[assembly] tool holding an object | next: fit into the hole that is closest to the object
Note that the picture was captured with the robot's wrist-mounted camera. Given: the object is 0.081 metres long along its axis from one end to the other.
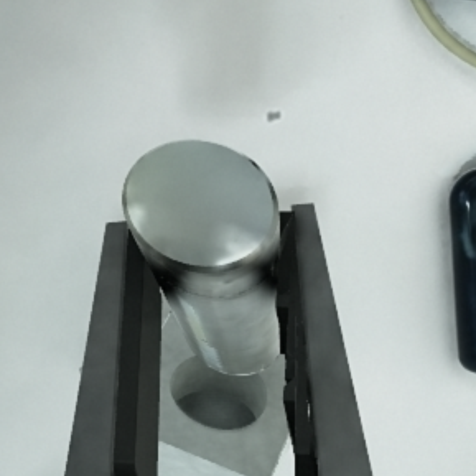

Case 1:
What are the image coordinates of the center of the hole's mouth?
(218, 390)
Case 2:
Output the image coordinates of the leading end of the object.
(233, 333)
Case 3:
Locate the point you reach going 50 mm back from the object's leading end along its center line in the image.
(221, 261)
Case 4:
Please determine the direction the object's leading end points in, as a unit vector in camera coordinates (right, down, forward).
[0.10, 0.30, 0.95]
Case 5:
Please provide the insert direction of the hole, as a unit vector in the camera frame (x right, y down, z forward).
[-0.05, 0.62, 0.79]
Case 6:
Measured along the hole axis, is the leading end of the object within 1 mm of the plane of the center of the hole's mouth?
No
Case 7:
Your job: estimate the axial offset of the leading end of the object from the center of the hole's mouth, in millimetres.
23.7 mm
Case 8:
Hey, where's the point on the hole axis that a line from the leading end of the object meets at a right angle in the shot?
(226, 335)
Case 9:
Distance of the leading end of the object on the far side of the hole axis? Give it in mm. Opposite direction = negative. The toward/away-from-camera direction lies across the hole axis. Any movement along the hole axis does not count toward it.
+0.8
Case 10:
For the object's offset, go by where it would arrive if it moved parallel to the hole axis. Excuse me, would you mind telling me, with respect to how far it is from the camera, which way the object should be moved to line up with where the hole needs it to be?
Nearer the camera
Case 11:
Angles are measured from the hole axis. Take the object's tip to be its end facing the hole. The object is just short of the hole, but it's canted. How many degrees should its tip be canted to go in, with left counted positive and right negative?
+5°
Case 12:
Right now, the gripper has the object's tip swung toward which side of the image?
Right
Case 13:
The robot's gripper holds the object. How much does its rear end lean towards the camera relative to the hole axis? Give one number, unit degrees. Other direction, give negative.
+22
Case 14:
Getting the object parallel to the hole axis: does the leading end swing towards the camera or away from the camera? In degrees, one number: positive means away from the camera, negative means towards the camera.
-22
